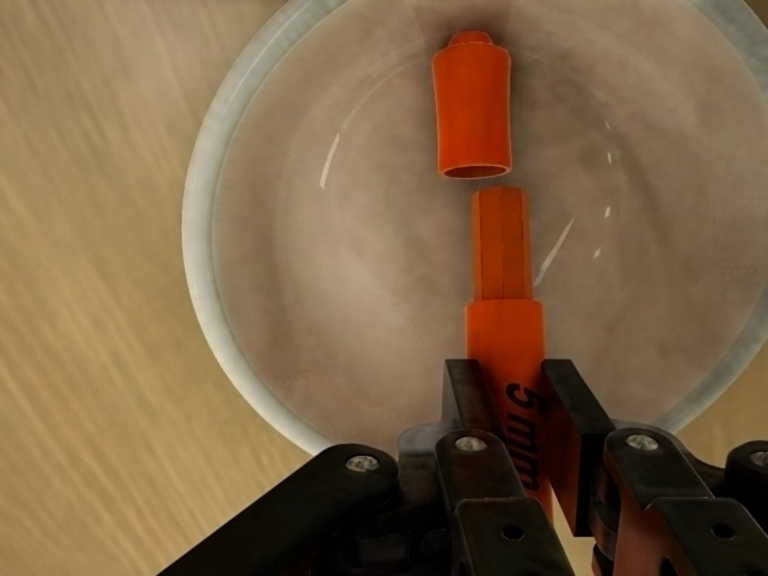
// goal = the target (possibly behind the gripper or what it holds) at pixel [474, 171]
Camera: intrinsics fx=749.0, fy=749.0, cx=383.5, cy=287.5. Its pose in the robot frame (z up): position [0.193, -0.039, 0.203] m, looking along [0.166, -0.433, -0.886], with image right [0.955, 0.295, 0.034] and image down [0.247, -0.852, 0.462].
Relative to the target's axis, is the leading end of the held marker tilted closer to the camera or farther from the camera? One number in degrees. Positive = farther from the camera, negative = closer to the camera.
10

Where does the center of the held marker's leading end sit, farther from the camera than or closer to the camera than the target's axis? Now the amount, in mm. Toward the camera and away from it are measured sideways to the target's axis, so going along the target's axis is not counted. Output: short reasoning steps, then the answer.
Leading end at (499, 195), target at (474, 171)
Gap along the axis ≈ 5.7 mm
Pushed straight in, it lands at (498, 171)
Its miss has a component of 1.1 px farther from the camera
Scale that way ≈ 0.81 px/mm
Offset = 1.1 / 0.81 = 1.4 mm
So: Farther, 1.4 mm

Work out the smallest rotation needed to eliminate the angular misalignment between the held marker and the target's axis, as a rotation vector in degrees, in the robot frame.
[9, 4, 2]

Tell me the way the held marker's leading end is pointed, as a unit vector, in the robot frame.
[-0.20, 0.74, -0.64]

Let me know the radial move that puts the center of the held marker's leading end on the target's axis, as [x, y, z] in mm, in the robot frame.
[-5.6, -1.6, 0.3]

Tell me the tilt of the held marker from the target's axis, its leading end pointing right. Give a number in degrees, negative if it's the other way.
0

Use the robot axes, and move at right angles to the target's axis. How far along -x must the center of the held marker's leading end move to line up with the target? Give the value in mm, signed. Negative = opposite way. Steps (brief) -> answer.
Move right ≈ -5.7 mm, along [0.91, 0.38, 0.14]
Move farther from the camera ≈ -1.4 mm, along [0.31, -0.42, -0.85]
x: -5.7 × 0.91 + -1.4 × 0.31 = -5.6 mm
So: 5.6
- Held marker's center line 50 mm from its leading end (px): (507, 406)
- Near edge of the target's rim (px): (474, 165)
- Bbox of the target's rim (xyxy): [444, 165, 506, 178]
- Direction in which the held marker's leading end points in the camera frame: [0.00, -0.98, 0.22]
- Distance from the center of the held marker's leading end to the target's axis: 5.8 mm
